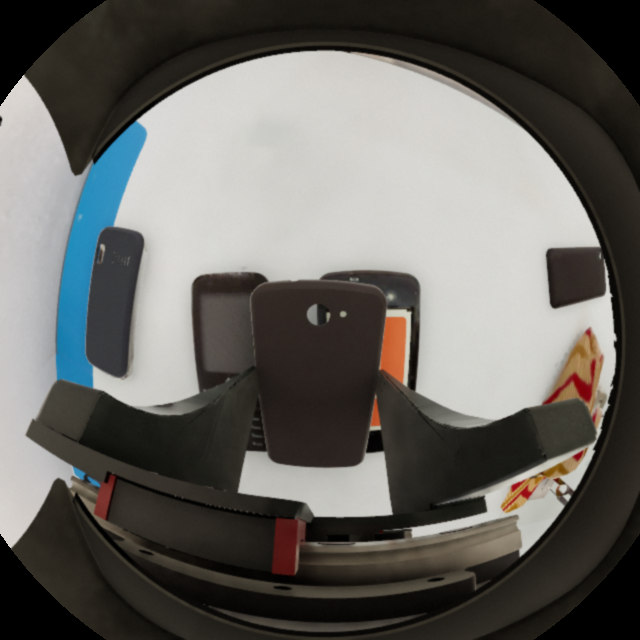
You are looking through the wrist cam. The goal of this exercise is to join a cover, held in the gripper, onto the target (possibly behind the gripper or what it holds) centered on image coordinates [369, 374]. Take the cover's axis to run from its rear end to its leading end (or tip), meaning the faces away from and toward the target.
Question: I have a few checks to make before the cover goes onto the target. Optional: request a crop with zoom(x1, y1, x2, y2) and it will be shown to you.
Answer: zoom(180, 180, 520, 520)
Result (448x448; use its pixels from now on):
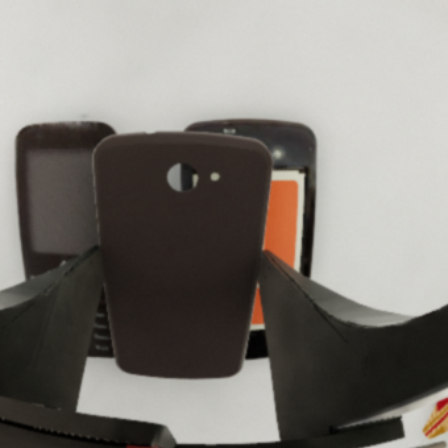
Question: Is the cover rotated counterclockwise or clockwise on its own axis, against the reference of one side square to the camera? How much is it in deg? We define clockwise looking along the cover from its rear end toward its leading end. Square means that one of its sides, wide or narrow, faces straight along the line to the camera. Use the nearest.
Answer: Counterclockwise, 2°
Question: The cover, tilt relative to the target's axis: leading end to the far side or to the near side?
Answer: Near side
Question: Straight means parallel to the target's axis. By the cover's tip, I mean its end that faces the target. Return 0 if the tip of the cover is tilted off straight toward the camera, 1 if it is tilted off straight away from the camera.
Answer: 0
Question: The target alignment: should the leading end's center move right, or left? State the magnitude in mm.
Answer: Right, 34.0 mm
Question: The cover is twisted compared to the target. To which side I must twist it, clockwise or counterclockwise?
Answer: Counterclockwise
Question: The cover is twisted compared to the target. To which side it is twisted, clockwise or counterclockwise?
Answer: Clockwise
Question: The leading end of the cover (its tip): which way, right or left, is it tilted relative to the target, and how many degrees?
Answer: Right, 4°
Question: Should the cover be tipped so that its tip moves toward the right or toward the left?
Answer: Its tip should move toward the left.
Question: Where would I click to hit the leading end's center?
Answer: (180, 279)
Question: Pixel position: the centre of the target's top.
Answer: (249, 256)
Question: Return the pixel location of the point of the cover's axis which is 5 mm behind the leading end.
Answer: (179, 285)
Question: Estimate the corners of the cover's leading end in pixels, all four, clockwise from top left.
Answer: (93, 130), (273, 134), (240, 372), (118, 368)
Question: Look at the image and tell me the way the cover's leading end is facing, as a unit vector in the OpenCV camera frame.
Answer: [0.03, -0.35, 0.94]
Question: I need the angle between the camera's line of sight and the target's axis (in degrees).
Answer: 22°
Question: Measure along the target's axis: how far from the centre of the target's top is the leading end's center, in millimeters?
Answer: 17.8 mm
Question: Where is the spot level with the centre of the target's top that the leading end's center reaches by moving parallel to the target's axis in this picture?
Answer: (181, 265)
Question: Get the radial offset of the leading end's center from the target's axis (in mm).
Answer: 34.2 mm
